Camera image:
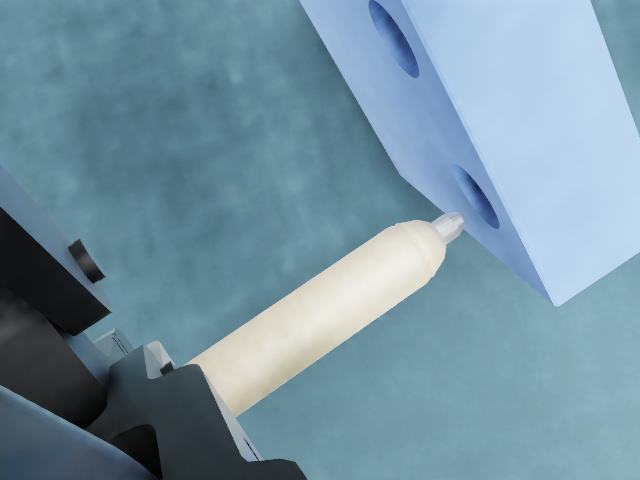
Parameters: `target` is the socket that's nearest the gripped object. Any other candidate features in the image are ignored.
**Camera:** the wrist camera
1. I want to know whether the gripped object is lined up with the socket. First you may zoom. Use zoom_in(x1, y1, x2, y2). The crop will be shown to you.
zoom_in(260, 100, 640, 480)
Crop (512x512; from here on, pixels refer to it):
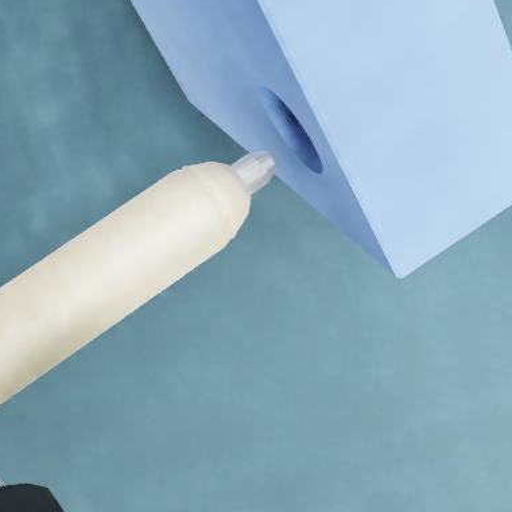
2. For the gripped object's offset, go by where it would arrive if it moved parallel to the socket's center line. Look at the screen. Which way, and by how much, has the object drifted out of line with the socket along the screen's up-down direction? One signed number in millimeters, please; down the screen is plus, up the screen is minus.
+2 mm
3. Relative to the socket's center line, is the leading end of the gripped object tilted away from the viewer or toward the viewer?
away
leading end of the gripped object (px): x=270, y=159
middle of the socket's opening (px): x=290, y=129
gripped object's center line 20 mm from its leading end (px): x=158, y=236
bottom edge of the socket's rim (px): x=321, y=173
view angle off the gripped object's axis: 69 degrees
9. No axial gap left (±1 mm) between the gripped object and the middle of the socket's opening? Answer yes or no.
no
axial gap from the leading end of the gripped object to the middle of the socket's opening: 5 mm
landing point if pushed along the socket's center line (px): x=298, y=140
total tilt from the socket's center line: 11 degrees
